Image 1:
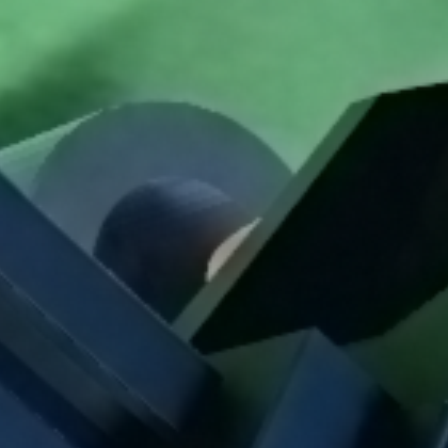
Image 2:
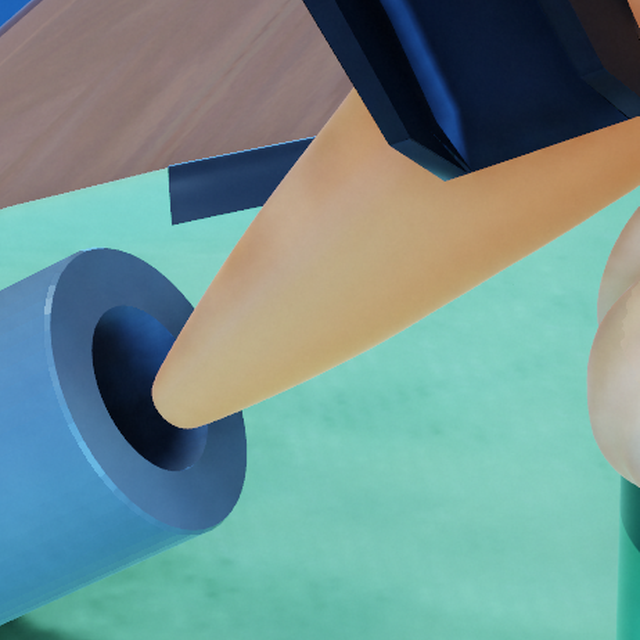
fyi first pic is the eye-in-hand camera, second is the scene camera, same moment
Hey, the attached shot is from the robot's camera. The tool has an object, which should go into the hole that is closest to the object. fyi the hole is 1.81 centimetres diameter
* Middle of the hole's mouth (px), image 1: [187, 287]
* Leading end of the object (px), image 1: [234, 276]
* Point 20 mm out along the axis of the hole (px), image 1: [341, 246]
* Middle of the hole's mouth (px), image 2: [150, 388]
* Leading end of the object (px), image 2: [167, 410]
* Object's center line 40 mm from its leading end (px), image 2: [432, 182]
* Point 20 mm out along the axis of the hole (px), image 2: [304, 315]
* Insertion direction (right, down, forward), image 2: [-0.72, 0.37, 0.59]
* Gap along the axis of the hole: 2 mm
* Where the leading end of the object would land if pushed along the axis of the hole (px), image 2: [153, 416]
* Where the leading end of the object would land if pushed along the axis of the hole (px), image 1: [220, 280]
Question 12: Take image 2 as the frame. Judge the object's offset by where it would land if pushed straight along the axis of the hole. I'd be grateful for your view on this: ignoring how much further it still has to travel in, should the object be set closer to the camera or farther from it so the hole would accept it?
farther
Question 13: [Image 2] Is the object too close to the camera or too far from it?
Too close
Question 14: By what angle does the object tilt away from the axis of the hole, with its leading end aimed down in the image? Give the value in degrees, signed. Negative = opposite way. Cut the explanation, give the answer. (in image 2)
13
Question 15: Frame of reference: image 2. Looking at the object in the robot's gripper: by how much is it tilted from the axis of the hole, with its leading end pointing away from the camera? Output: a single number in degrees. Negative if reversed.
1
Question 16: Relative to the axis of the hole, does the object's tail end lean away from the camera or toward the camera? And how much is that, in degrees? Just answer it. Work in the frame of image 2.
Toward, 1°
